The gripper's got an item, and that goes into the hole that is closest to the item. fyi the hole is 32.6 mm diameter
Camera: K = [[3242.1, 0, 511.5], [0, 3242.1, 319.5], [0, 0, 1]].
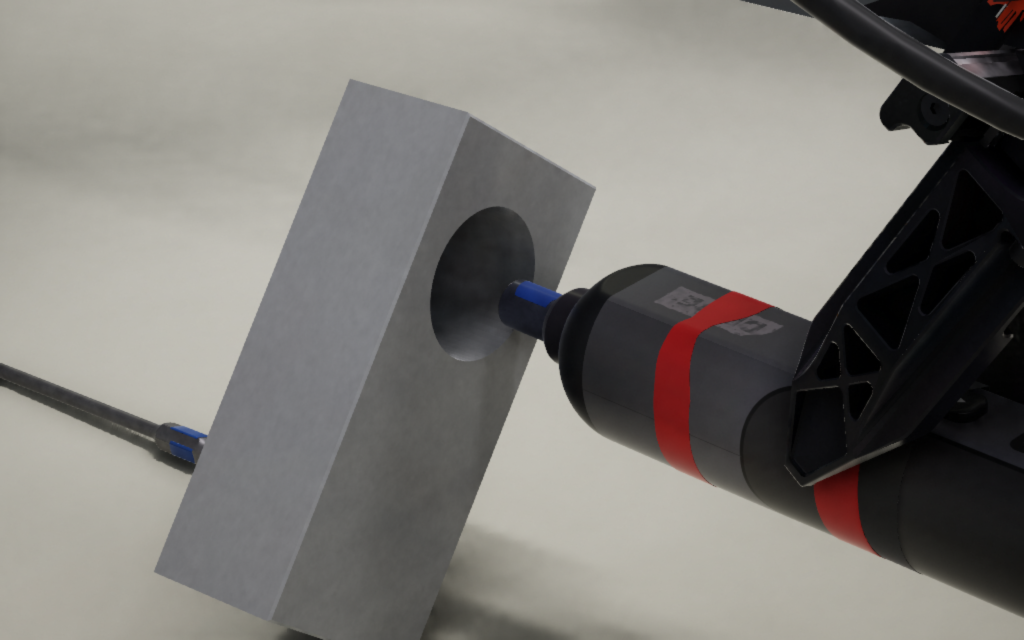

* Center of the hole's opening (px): x=483, y=284
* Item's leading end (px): x=515, y=302
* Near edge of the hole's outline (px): x=435, y=268
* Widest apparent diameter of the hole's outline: 159 px
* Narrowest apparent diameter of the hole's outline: 97 px
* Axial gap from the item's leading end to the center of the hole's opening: 2.0 mm
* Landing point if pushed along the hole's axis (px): x=507, y=300
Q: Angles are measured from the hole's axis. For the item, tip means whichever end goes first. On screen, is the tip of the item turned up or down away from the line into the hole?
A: up
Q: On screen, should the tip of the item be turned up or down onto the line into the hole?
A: down
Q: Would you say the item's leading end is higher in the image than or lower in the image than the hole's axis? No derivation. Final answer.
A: Lower
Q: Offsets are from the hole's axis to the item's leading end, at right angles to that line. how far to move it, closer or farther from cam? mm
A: closer, 9.5 mm
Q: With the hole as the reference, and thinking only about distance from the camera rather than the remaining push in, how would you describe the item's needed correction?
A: Closer to the camera
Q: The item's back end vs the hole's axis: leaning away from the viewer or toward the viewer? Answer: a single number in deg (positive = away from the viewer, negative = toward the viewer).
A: -4
